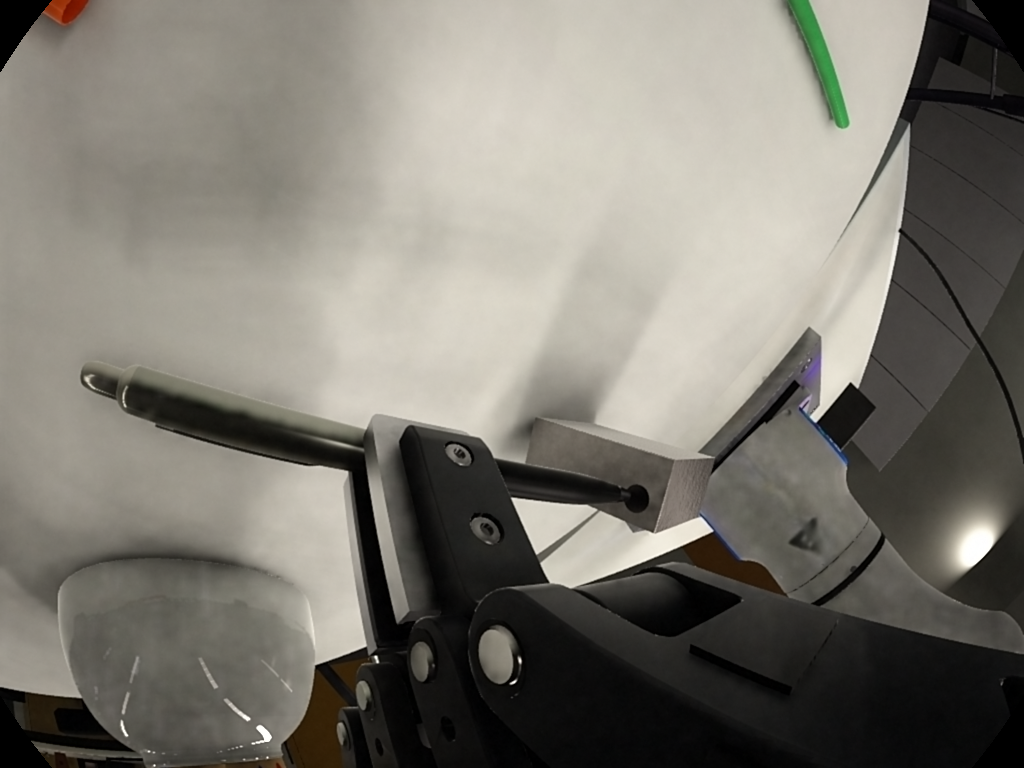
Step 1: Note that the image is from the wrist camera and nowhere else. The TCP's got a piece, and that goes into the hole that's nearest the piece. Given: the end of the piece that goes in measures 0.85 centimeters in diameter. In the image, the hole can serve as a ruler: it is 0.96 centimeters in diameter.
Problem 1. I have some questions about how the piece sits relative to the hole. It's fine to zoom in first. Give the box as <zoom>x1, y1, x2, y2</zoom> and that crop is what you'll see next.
<zoom>550, 420, 680, 550</zoom>
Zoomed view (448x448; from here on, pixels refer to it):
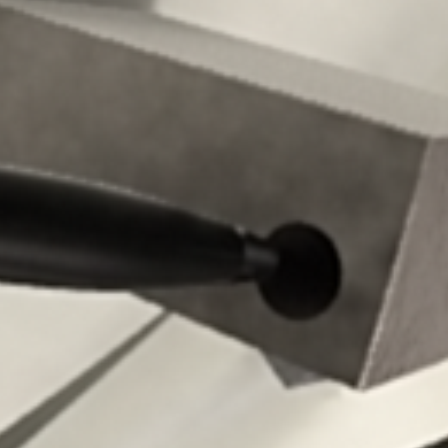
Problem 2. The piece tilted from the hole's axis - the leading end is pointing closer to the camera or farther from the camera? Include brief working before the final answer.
If it were straight, the piece would be seen about 31° from end-on
It's seen about 38° from end-on
Its tail end leans 38 - 31 = 7° farther from the camera, so its leading end points closer to the camera
Answer: closer
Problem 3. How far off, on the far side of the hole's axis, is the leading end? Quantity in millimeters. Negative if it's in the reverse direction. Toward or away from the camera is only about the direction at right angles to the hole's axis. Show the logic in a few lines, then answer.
Leading end at [263, 259], hole at [298, 271]
Gap along the axis ≈ 11.4 mm
Pushed straight in, it lands at [324, 249]
Its miss has a component of 29.4 px closer to the camera
Scale that way ≈ 9.24 px/mm
Offset = 29.4 / 9.24 = 3.2 mm
Answer: -3.2
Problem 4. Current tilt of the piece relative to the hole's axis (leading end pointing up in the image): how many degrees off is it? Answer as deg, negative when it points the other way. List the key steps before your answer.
Leading end at [263, 259]
20 mm back along its center line: [105, 239]
If it were straight, that would be at [131, 279]
The difference has a component of 44.1 px up in the image
At about 12.88 px/mm, that's 44.1 / 12.88 = 3.4 mm
Its tail end leans asin(3.4 / 20) = 10° that way, so its leading end points down in the image
Answer: -10
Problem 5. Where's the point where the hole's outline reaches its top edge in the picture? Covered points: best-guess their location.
[290, 222]
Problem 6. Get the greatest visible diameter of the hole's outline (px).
100
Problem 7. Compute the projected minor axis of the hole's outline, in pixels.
87
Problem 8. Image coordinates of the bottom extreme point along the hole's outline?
[305, 321]
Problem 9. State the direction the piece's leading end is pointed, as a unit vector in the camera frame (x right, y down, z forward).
[0.80, 0.26, 0.54]
